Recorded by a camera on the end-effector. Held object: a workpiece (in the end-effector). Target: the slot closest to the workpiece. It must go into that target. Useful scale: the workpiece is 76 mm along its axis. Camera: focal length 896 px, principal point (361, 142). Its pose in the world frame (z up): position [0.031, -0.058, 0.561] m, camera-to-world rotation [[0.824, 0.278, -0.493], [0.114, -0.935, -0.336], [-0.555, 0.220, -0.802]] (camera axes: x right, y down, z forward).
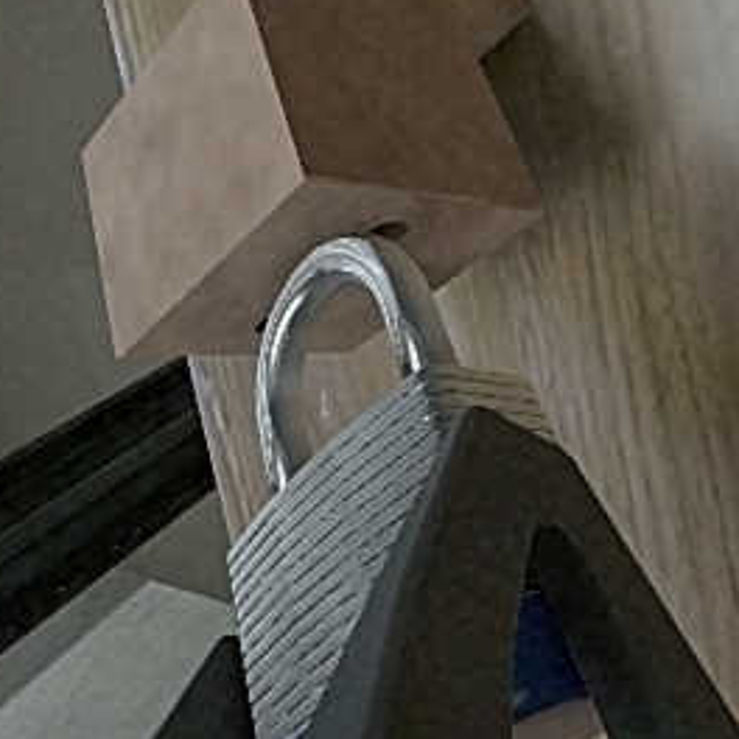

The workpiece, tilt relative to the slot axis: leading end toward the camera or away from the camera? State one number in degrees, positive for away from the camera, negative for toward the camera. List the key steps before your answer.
If it were straight, the workpiece would be seen about 66° from end-on
It's seen about 53° from end-on
Its rear end leans 66 - 53 = 13° toward the camera, so its leading end points away from the camera
Answer: 13
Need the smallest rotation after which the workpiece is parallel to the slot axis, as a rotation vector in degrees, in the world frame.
[9, 5, -8]
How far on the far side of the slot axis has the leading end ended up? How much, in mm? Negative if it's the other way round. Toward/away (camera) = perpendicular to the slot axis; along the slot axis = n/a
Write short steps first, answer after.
Leading end at (309, 262), slot at (327, 281)
Gap along the axis ≈ 2.1 mm
Pushed straight in, it lands at (306, 251)
Its miss has a component of 35.0 px toward the camera
Scale that way ≈ 2.26 px/mm
Offset = 35.0 / 2.26 = 15.5 mm
Answer: -15.5
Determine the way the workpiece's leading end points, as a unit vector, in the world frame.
[-0.74, 0.38, -0.55]
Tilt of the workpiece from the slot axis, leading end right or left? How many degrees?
0°
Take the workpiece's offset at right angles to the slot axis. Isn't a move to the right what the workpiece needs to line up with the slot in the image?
Yes
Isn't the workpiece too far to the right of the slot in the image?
No
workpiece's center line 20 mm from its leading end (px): (338, 363)
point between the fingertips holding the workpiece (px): (373, 554)
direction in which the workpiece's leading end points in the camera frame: [-0.26, -0.68, 0.68]
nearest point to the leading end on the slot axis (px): (330, 292)
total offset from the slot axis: 15.6 mm
